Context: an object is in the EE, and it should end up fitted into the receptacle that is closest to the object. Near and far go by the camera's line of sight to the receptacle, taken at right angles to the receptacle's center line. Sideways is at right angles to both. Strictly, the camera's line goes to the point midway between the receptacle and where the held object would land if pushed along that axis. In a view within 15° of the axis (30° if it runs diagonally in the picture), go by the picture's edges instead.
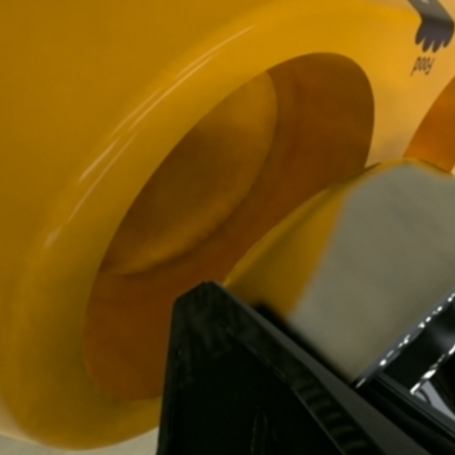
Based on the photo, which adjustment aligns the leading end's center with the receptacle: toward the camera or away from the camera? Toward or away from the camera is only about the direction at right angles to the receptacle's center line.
toward

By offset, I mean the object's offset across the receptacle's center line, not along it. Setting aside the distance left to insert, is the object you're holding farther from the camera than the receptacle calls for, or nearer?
Farther
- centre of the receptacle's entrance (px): (267, 225)
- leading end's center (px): (316, 265)
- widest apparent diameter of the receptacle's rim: 415 px
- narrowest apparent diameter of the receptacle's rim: 184 px
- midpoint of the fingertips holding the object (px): (256, 293)
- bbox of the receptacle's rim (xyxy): [84, 52, 374, 400]
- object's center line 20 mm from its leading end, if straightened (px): (364, 303)
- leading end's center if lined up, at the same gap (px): (307, 257)
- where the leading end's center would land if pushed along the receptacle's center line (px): (277, 233)
